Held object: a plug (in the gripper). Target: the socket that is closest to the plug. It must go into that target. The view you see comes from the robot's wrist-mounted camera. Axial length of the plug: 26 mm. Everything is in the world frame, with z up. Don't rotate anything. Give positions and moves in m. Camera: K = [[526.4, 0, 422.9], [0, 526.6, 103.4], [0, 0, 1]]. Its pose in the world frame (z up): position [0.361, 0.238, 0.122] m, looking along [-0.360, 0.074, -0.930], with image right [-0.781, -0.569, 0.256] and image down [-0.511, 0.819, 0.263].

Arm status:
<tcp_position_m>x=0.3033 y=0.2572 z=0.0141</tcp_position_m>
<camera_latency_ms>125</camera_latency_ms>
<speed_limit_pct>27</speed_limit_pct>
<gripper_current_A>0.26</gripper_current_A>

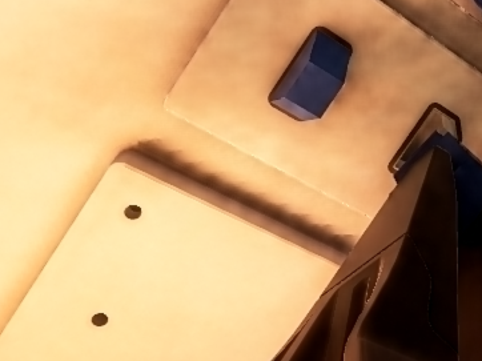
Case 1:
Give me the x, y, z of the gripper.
x=0.3033 y=0.2572 z=0.0141

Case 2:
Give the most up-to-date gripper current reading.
0.26 A
